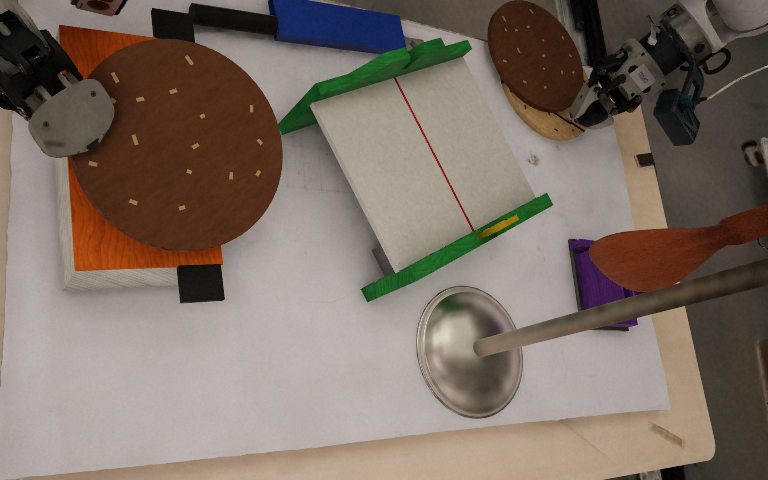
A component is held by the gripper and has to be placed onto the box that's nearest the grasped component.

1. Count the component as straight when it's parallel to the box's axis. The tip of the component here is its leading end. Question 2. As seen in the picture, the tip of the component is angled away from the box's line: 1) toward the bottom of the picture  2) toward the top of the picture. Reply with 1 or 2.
2
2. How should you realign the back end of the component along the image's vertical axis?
Tilt it up
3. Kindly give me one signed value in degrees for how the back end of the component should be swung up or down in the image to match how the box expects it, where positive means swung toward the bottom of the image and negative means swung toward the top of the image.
-11°
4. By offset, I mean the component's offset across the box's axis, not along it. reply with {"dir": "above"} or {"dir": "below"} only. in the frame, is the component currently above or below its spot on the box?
{"dir": "below"}
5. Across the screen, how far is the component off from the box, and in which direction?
24.1 mm to the right
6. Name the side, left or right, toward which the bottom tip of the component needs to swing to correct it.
right
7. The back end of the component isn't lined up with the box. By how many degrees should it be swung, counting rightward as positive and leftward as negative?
-4°
